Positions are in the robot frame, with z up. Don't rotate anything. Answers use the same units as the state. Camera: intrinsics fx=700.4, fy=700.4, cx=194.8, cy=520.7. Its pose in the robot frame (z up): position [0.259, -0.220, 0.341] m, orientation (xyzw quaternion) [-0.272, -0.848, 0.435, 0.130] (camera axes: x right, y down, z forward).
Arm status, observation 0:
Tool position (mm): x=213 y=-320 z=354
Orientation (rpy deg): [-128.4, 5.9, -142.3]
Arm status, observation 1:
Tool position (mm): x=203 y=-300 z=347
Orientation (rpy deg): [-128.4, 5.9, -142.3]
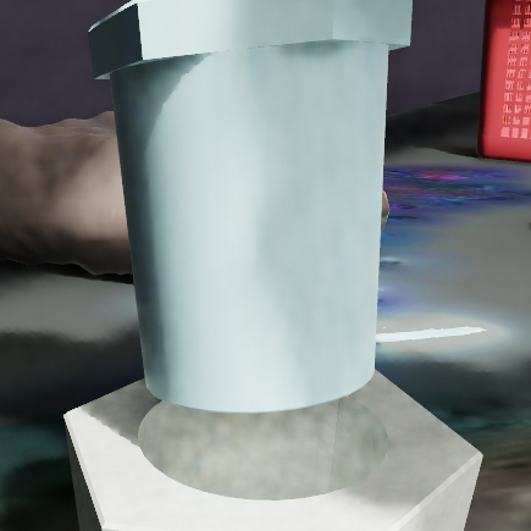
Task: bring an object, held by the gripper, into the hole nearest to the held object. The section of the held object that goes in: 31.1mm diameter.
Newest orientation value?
[-128.4, 5.9, -142.3]
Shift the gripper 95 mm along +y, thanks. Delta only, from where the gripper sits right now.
x=0 y=95 z=0
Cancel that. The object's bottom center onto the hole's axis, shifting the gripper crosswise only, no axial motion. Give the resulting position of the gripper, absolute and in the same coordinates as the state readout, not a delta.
x=202 y=-299 z=347
